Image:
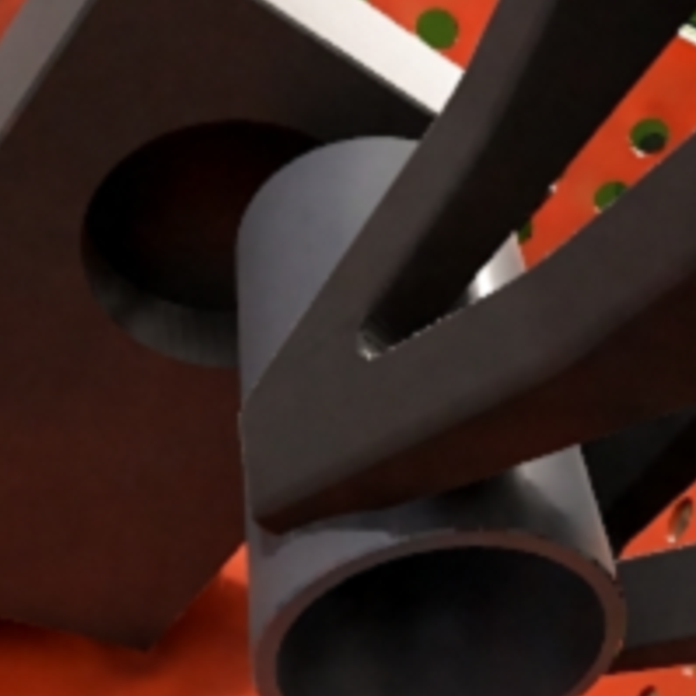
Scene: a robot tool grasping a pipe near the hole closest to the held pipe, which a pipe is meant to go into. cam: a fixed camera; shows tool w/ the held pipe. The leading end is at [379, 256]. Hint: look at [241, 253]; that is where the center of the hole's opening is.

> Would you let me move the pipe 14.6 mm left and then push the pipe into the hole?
Not yet. Tilt the pipe's tail end 4.8° right, pivoting on its leading end. Then make that move, and push it straight in.
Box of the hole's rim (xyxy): [80, 120, 388, 367]
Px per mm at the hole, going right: 9.2
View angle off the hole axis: 34.4°
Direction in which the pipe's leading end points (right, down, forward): [-0.24, -0.70, 0.68]
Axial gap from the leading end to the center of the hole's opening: 5.9 mm
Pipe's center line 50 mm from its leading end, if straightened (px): [486, 591]
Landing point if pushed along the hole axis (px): [370, 228]
